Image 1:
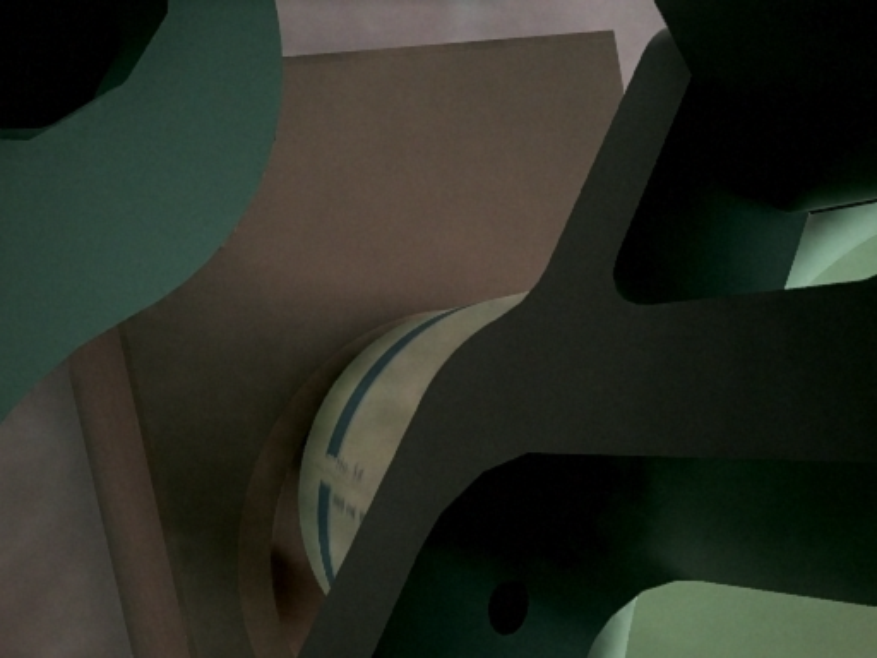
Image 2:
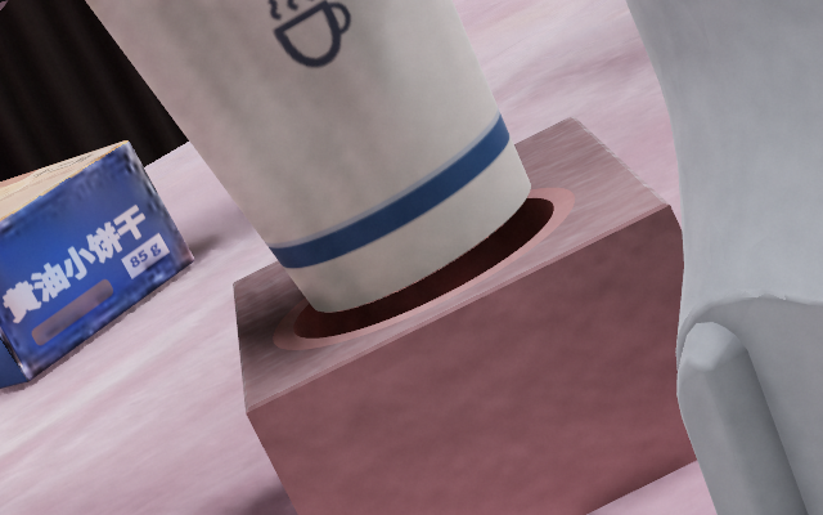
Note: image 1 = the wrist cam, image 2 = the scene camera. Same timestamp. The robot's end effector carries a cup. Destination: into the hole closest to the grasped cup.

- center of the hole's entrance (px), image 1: (458, 536)
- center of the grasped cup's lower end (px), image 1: (466, 483)
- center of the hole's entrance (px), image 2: (422, 266)
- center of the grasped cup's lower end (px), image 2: (421, 244)
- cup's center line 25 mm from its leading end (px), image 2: (361, 141)
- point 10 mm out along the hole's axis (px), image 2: (401, 223)
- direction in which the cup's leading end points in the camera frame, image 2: [0.48, 0.84, 0.24]
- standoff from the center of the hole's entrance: 2.4 mm
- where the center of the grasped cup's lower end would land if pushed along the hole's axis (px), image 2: (426, 255)
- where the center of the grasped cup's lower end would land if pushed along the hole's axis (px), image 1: (457, 481)
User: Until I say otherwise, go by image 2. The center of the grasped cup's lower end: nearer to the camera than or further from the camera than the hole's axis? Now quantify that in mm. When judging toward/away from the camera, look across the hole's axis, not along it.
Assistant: 8.0 mm further
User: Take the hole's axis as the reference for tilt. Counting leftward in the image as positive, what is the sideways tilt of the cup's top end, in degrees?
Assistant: 3.6°
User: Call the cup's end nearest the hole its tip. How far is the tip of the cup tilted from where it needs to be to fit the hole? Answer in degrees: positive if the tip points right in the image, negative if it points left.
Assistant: +3.6°
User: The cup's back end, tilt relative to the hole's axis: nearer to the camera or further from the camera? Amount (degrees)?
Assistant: 1.1° nearer
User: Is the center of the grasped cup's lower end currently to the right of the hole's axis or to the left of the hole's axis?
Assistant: right
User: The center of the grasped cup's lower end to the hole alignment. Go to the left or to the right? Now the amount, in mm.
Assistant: 1.7 mm left
